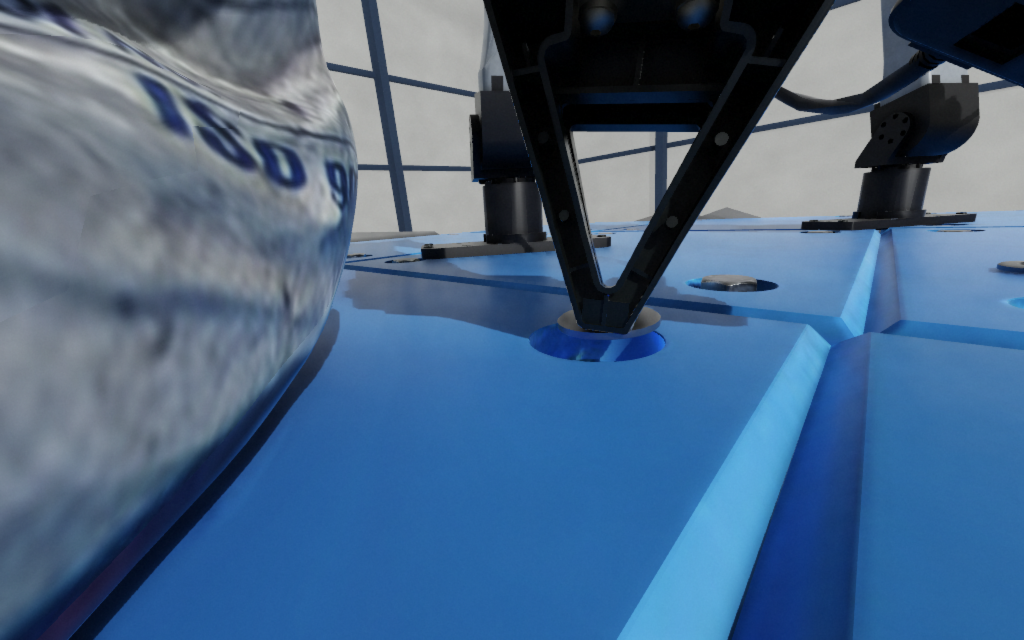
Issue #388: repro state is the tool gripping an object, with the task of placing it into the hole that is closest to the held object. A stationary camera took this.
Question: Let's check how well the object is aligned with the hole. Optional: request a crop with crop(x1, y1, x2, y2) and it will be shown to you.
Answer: crop(480, 220, 750, 490)
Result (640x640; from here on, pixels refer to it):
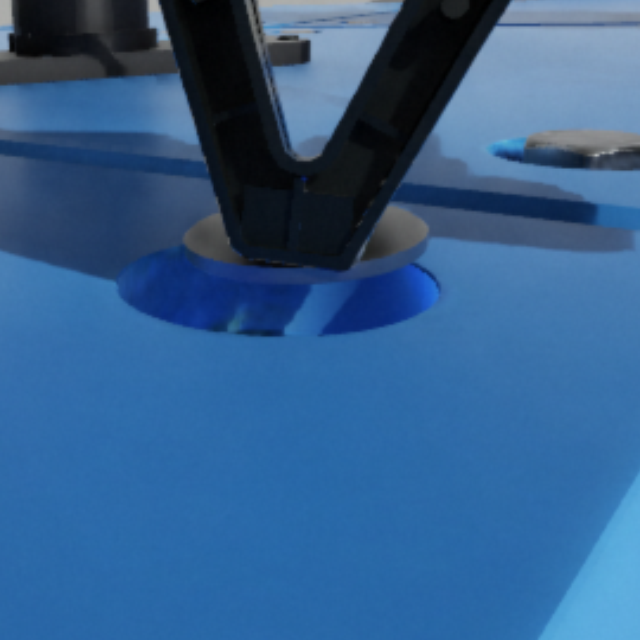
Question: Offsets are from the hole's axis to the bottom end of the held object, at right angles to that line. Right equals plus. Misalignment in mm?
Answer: 3.7 mm
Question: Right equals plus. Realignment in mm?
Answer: -3.7 mm
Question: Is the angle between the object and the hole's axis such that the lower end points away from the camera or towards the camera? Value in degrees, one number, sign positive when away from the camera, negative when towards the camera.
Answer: 1
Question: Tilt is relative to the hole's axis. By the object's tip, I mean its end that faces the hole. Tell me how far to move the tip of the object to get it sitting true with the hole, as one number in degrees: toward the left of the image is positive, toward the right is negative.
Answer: 3°
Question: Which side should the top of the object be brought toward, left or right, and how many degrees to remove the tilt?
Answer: Right, 3°
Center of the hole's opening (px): (272, 279)
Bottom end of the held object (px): (302, 246)
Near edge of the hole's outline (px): (269, 337)
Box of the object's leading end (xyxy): [184, 216, 428, 285]
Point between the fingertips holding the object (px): (303, 236)
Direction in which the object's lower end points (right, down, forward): [0.11, 0.96, 0.26]
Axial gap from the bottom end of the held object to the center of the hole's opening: 4.2 mm
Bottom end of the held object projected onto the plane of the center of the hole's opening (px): (302, 278)
